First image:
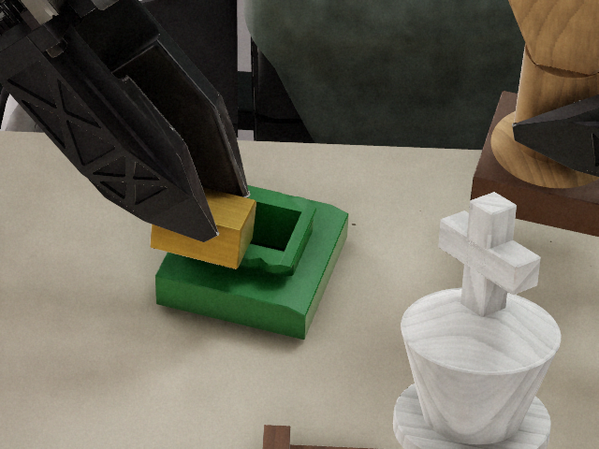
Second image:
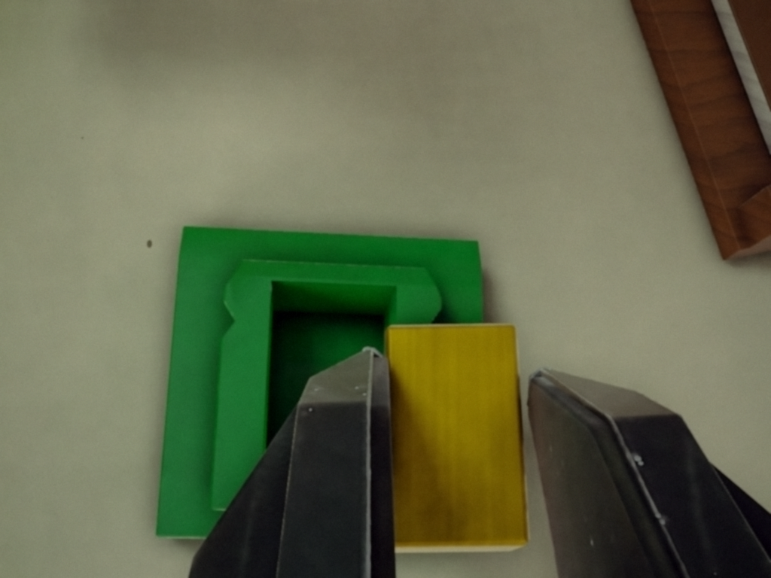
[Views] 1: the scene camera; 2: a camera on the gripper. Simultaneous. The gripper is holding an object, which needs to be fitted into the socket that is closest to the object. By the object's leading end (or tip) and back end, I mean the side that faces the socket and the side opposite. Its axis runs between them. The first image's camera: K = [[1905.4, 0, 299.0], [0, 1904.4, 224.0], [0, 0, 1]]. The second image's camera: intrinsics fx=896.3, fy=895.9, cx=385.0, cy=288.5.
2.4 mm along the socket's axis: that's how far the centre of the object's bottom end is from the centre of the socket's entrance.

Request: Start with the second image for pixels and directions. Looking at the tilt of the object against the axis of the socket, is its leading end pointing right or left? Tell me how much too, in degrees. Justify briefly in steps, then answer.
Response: Leading end at (448, 448)
10 mm back along its center line: (452, 436)
If it were straight, that would be at (462, 439)
The difference has a component of 9.8 px left
At about 8.21 px/mm, that's 9.8 / 8.21 = 1.2 mm
Its back end leans asin(1.2 / 10) = 7° that way, so its leading end points right
Answer: 7° right
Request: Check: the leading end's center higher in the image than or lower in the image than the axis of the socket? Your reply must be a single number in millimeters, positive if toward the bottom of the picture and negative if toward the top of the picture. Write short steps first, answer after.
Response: Leading end at (448, 448), socket at (331, 380)
Gap along the axis ≈ 2.4 mm
Pushed straight in, it lands at (445, 450)
Its miss has a component of 67.8 px toward the bottom of the picture
Scale that way ≈ 7.47 px/mm
Offset = 67.8 / 7.47 = 9.1 mm
Answer: 9.1
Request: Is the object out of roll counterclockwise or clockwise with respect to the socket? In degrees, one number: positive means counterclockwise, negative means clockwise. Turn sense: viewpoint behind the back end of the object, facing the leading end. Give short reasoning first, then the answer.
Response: Across its leading end, its midline runs from (387, 449) to (509, 447)
Matched to the socket, that would run from (387, 447) to (509, 449)
So it's rolled about 1° counterclockwise
Answer: 1
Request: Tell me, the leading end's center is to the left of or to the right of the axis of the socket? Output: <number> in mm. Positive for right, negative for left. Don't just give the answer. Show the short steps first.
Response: Leading end at (448, 448), socket at (331, 380)
Gap along the axis ≈ 2.4 mm
Pushed straight in, it lands at (445, 450)
Its miss has a component of 113.8 px right
Scale that way ≈ 7.43 px/mm
Offset = 113.8 / 7.43 = 15.3 mm
Answer: 15.3
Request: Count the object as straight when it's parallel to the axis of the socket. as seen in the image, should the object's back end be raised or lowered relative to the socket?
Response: it should be lowered.
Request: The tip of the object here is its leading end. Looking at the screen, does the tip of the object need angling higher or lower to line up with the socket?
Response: Higher
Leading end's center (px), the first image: (201, 243)
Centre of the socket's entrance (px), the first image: (247, 221)
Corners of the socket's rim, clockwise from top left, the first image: (212, 191), (302, 211), (284, 252), (192, 230)
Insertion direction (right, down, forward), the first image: [-0.03, 0.72, 0.69]
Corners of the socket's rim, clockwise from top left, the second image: (270, 279), (397, 285), (395, 487), (259, 484)
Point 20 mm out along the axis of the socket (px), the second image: (340, 349)
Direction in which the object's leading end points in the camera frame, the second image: [0.01, 0.32, 0.95]
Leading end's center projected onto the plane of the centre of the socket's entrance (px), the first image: (201, 249)
